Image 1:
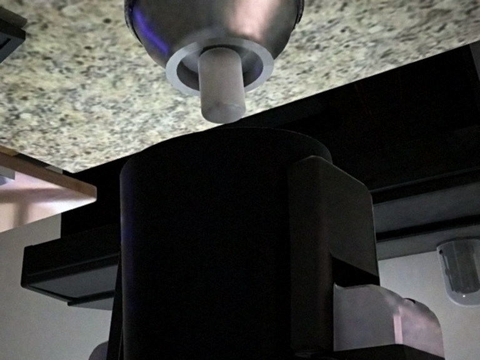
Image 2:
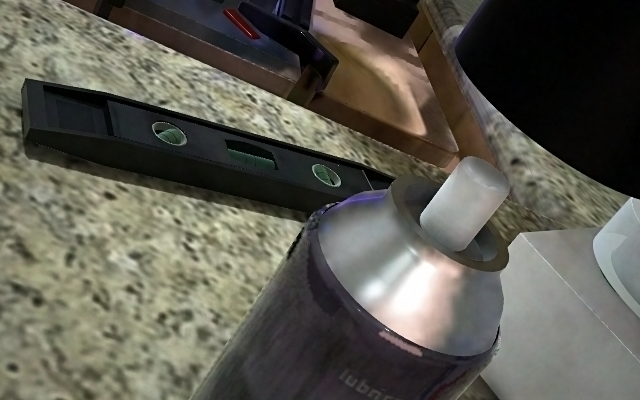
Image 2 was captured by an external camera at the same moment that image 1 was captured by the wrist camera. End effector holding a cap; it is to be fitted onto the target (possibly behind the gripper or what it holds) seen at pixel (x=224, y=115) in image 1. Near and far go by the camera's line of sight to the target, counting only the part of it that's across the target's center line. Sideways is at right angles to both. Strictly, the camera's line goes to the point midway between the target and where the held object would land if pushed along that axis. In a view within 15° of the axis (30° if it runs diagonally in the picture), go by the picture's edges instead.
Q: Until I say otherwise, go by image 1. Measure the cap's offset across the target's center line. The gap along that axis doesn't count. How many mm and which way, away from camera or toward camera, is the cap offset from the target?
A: 4.7 mm toward the camera.

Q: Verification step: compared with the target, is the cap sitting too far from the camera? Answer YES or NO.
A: NO

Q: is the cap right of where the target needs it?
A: no
